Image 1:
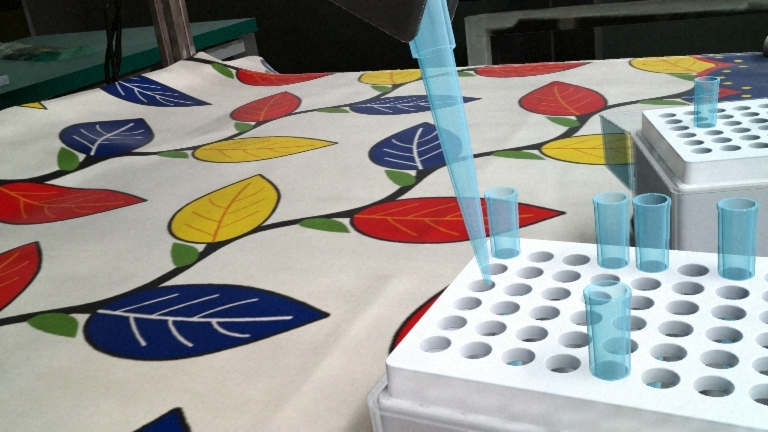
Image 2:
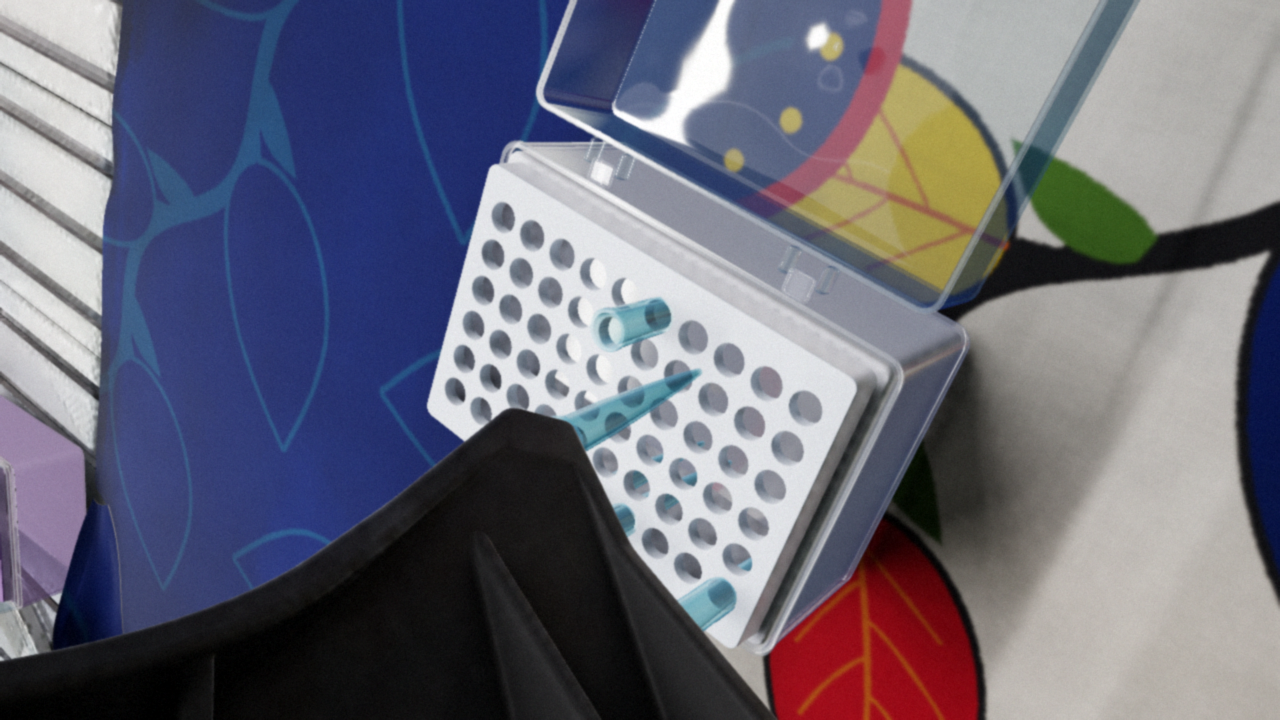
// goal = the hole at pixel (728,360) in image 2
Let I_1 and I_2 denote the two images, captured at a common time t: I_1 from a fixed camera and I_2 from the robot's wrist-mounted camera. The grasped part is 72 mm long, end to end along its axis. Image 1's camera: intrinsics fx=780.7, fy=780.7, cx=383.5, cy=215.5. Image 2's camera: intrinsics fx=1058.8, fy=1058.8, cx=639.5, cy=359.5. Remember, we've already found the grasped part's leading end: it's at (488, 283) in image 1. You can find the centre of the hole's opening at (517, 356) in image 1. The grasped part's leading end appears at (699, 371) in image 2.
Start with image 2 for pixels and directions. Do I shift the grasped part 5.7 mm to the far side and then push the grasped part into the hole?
Not yet. Swing the grasped part's tail end 3° toward the top of the picture and 7° to the far side, pivoting on its leading end. Then make that move, and push it straight in.
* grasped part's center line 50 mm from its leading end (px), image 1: (436, 61)
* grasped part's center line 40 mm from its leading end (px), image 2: (598, 421)
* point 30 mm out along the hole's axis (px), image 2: (650, 388)
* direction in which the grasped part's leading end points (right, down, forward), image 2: [0.48, -0.21, 0.85]
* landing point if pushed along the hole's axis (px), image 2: (749, 353)
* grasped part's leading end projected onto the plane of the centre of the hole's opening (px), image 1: (495, 362)
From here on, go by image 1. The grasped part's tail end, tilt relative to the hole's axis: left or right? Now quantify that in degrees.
left, 7°
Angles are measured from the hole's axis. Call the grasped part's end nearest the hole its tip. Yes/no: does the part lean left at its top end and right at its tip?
yes
